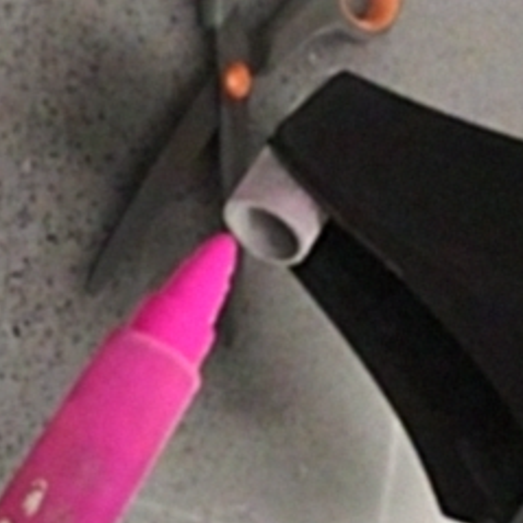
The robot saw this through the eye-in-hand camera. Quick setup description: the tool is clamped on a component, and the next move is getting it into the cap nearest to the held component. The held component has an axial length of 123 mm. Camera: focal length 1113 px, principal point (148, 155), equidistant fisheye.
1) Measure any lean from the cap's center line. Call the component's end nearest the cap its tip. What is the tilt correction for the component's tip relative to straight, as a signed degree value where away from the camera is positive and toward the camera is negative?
-2°
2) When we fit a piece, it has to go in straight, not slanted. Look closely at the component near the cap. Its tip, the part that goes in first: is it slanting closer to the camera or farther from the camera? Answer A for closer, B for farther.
B
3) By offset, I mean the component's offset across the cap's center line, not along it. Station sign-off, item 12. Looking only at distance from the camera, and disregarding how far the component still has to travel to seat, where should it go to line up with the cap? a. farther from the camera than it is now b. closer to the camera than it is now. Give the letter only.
a
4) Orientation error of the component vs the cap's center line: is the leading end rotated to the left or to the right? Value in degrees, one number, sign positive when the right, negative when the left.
-2
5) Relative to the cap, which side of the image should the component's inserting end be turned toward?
Right
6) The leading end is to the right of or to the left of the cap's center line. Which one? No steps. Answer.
left
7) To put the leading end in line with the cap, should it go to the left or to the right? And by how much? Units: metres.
0.0046 m right
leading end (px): (228, 236)
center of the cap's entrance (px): (265, 233)
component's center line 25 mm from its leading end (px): (153, 361)
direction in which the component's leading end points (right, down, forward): [0.47, -0.68, 0.57]
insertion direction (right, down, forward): [0.51, -0.67, 0.54]
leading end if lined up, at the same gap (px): (246, 263)
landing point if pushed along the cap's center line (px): (248, 206)
